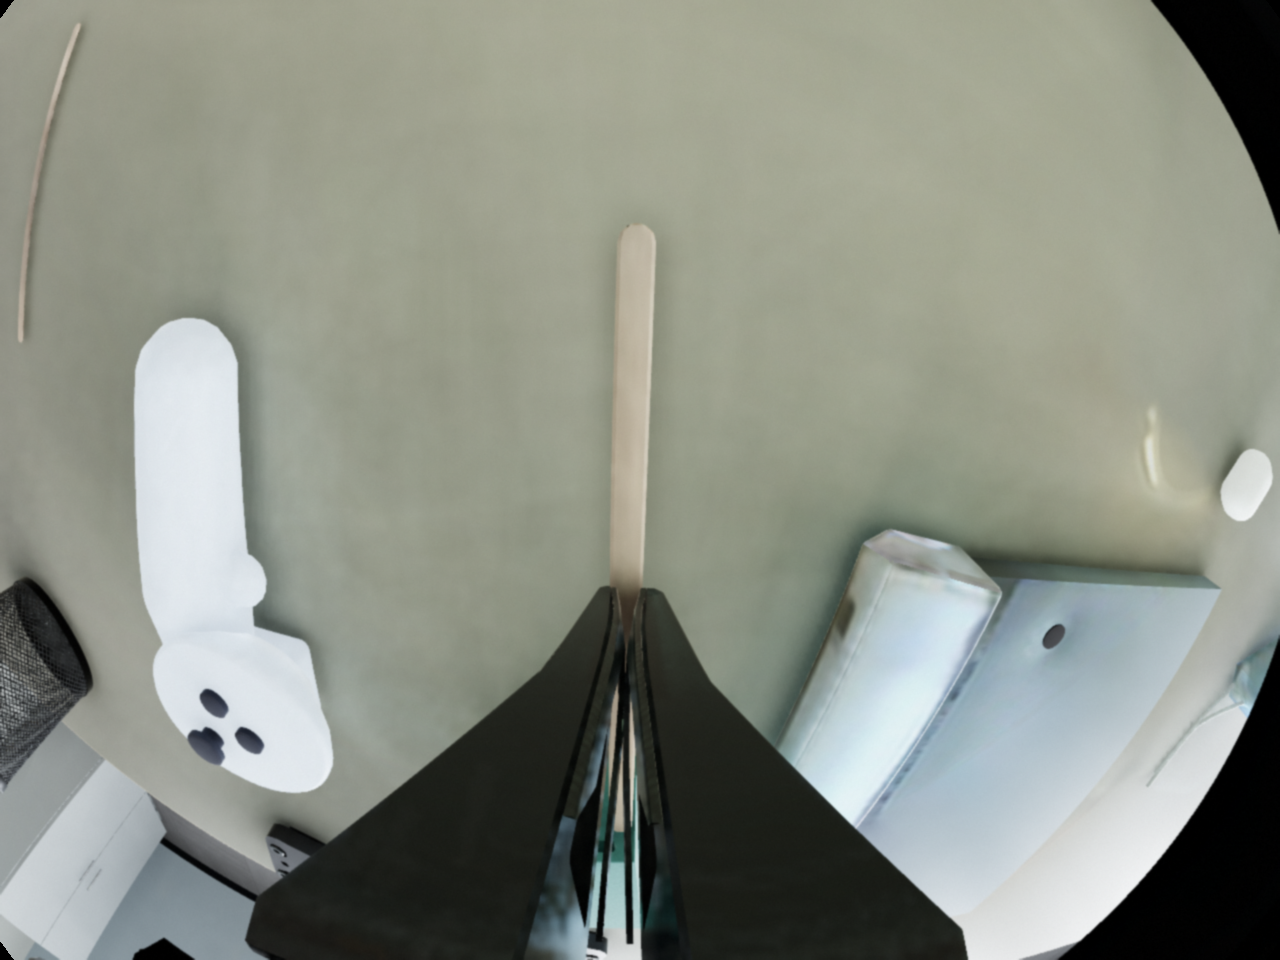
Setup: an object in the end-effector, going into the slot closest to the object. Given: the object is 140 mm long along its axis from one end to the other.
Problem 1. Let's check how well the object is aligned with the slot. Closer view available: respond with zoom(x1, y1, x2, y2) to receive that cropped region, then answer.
zoom(560, 740, 690, 870)
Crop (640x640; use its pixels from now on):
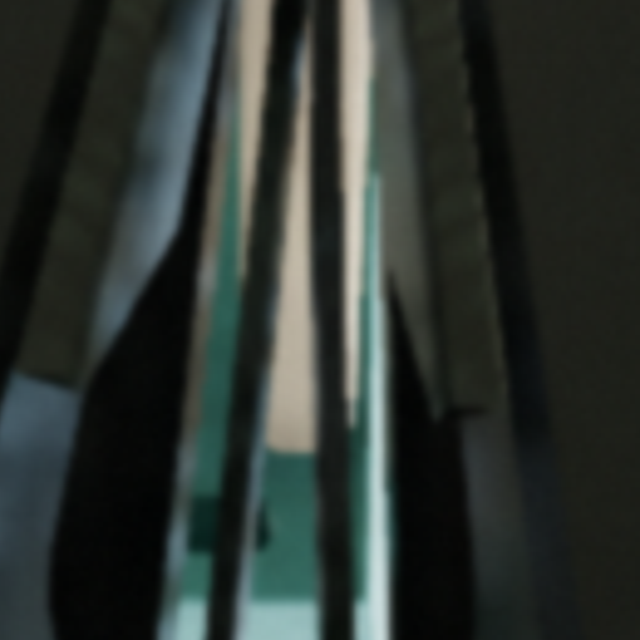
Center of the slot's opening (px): (199, 524)
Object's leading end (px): (296, 446)
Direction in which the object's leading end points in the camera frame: [-0.03, 0.95, 0.32]
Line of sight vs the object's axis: 34 degrees
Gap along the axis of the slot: 1.7 mm
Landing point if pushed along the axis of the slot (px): (298, 462)
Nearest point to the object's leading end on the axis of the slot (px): (196, 508)
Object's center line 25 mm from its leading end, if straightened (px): (266, 176)

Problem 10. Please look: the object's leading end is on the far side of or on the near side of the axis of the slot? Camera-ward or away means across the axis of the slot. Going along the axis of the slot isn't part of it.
Far side

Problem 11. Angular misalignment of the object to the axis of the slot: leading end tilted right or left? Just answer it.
Left

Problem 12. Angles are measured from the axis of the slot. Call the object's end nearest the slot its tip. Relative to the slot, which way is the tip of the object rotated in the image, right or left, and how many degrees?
Left, 4 degrees

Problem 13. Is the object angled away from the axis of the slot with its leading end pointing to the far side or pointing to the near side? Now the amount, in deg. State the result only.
Near side, 1 degree

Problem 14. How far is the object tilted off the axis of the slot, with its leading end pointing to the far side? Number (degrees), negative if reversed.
-1
